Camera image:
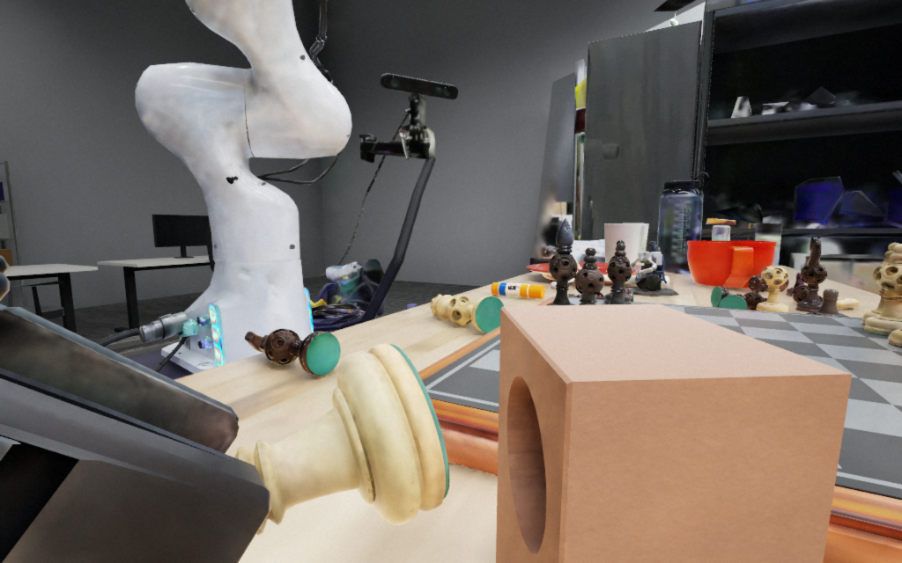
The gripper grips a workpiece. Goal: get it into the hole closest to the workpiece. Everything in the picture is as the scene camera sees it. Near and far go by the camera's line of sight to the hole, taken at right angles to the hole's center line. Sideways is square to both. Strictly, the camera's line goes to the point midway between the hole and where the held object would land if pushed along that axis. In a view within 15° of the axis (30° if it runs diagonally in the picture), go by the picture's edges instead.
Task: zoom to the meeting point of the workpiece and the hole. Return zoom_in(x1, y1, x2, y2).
zoom_in(220, 123, 660, 563)
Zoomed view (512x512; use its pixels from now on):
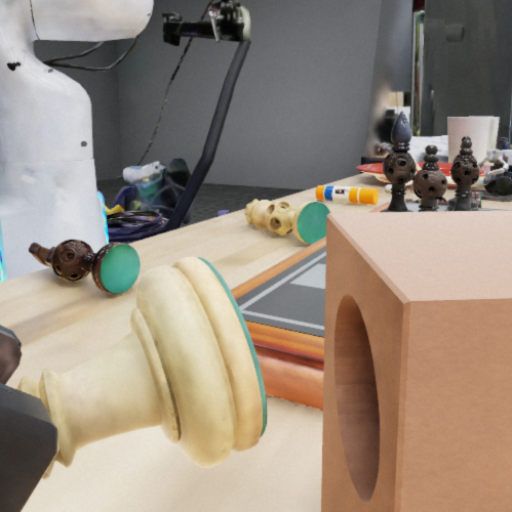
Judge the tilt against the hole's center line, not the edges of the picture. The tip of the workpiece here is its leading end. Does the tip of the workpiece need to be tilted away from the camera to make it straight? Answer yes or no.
no
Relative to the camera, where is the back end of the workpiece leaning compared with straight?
Toward the camera
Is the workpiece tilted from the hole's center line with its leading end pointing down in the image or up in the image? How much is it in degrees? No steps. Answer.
Up, 20°
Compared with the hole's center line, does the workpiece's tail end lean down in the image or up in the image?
Down
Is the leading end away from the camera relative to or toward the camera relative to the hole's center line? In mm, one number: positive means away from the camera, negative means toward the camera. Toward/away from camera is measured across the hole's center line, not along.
-3.7
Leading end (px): [226, 344]
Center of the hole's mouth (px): [352, 390]
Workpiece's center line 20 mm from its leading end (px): [92, 400]
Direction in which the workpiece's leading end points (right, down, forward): [0.87, -0.23, 0.44]
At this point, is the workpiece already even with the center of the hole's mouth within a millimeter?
No
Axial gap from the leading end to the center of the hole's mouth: 19.7 mm
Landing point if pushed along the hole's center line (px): [353, 340]
